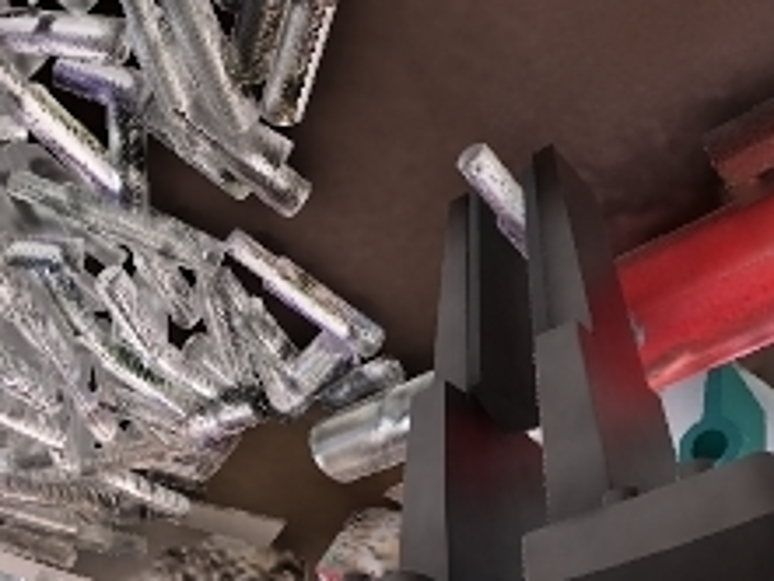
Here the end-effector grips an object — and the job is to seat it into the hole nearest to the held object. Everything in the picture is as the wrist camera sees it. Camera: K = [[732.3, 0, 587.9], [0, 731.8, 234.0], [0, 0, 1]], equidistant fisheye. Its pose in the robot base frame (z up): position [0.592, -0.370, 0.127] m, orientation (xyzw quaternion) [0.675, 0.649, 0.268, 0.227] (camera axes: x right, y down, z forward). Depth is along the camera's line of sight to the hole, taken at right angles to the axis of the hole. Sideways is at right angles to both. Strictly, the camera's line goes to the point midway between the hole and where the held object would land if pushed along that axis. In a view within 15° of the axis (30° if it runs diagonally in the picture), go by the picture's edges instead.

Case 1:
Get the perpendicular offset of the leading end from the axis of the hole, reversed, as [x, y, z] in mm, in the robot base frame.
[0.2, -0.3, 2.2]
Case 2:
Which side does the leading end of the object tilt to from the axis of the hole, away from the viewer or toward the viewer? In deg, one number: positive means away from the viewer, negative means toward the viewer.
-1
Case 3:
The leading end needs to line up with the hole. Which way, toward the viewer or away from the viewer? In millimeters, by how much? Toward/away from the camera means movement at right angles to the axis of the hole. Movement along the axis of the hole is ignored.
Toward, 2 mm
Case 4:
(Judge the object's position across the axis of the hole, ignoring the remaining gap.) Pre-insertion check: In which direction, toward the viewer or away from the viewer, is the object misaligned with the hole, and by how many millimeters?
Away from the viewer, 2 mm
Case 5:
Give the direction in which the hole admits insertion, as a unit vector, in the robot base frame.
[0.88, 0.48, 0.00]
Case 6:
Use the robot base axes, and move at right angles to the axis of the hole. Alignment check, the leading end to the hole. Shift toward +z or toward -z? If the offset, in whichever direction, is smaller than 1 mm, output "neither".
+z
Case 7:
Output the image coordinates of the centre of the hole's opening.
(709, 446)
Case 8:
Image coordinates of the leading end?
(627, 341)
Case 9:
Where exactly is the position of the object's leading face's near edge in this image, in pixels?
(636, 352)
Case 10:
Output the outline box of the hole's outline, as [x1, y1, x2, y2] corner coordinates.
[690, 429, 727, 463]
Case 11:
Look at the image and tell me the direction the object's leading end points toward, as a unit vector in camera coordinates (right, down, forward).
[0.50, 0.64, 0.58]
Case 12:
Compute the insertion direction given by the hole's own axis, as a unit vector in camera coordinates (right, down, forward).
[0.49, 0.64, 0.60]
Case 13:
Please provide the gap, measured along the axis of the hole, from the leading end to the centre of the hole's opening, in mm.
47 mm
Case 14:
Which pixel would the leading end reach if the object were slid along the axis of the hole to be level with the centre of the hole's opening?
(709, 438)
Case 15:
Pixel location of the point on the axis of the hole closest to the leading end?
(626, 349)
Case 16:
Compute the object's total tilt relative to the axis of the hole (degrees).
1°
